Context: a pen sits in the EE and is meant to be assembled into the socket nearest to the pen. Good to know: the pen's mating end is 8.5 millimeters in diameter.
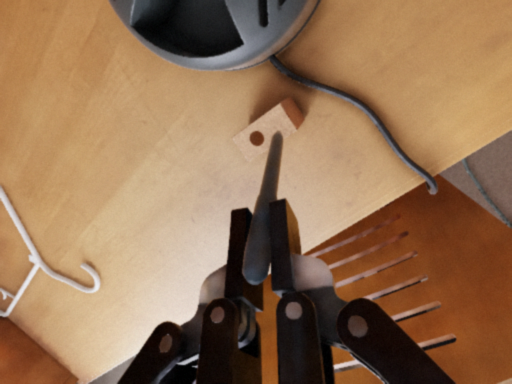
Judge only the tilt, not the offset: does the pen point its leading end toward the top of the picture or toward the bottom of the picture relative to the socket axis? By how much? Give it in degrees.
7.0° up

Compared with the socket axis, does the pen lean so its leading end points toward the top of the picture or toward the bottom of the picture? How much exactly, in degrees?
7.0° up

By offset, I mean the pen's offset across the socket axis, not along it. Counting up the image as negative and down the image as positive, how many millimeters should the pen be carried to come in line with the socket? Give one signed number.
+8.8 mm

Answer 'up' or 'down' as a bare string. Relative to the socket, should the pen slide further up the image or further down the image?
down

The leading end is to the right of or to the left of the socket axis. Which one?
Right

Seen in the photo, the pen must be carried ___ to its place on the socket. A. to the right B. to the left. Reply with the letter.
B

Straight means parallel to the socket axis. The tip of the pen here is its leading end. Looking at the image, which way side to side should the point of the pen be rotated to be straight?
Right

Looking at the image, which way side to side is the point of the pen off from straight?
Left

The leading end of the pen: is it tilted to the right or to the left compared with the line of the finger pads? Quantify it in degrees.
0.7° left

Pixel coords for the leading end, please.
[278, 131]

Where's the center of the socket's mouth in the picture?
[256, 138]

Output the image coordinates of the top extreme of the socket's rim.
[256, 130]

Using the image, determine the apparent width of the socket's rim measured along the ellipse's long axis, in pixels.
16

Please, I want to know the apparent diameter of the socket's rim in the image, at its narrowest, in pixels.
14

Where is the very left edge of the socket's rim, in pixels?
[249, 138]

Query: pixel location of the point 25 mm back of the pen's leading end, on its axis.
[276, 144]

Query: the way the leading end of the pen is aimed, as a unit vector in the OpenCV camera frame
[0.13, -0.53, 0.84]

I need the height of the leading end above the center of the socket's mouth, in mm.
8.9

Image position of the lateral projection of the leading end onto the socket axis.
[253, 141]

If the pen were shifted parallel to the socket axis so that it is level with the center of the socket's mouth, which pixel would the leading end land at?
[281, 129]
